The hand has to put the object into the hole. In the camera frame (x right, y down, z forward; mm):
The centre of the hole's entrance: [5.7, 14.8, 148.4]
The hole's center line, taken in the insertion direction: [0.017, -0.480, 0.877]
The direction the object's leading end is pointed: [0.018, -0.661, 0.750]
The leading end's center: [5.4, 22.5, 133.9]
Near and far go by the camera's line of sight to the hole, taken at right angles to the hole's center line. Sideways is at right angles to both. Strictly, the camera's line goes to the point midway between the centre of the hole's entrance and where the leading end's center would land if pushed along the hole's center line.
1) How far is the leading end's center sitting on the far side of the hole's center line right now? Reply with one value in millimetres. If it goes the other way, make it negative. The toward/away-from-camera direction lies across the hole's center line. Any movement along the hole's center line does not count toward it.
-0.2
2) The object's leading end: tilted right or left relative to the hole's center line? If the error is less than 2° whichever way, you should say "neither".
neither
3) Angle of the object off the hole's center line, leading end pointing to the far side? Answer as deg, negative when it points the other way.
-13
